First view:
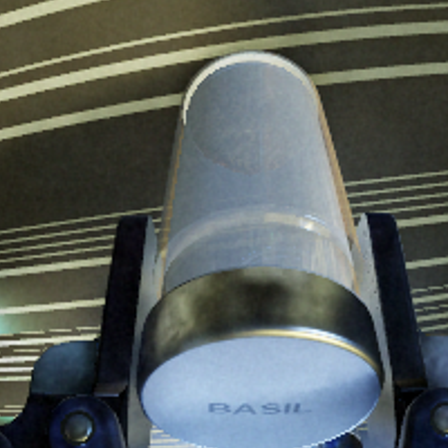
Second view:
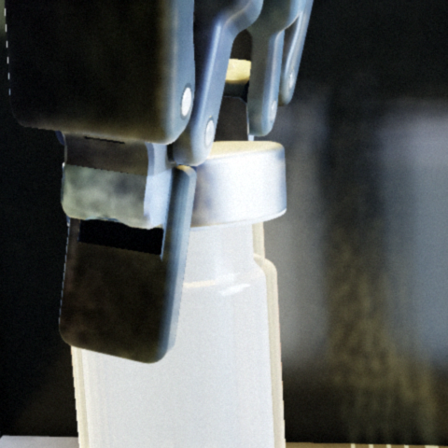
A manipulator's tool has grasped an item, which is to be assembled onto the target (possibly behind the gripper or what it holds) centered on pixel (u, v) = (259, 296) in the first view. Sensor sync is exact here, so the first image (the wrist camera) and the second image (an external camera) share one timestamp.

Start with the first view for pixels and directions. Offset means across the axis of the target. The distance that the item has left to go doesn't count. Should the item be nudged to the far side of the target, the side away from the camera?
No
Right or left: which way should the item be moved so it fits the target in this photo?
right
